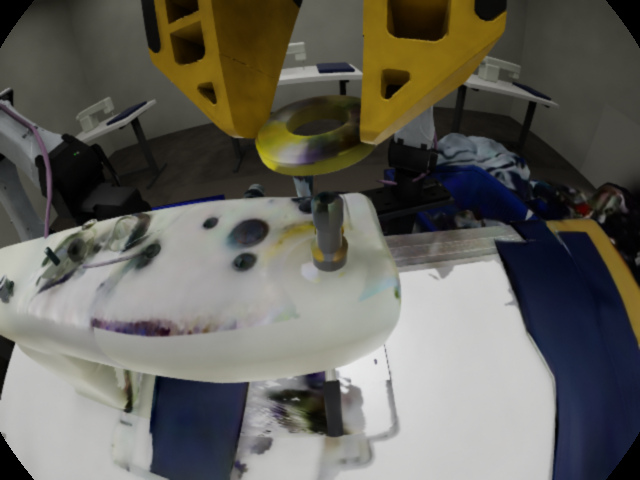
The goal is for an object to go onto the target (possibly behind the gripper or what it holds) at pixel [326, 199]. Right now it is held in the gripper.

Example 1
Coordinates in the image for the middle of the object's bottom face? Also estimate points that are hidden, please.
(321, 135)
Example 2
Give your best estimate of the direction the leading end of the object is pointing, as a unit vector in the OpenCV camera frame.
[0.14, 0.55, 0.83]
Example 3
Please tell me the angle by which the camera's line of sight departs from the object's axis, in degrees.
57.1
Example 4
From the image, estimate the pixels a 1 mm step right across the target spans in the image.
3.0
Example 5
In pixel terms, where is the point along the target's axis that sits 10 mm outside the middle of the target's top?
(325, 174)
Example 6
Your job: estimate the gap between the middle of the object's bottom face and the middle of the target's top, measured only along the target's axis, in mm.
23.5
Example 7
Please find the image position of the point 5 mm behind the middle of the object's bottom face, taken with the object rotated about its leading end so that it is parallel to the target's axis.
(320, 119)
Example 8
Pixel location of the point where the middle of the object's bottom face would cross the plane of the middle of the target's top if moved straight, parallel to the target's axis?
(325, 199)
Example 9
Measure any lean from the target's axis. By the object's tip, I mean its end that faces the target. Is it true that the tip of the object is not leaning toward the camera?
Yes
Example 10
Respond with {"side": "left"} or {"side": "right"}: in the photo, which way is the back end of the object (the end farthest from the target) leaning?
{"side": "left"}
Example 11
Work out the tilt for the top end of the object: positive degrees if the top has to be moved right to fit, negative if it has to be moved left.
+4.4°
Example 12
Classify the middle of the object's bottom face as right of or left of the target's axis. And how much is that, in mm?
0.3 mm left
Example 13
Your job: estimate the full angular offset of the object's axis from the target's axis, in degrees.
10.8
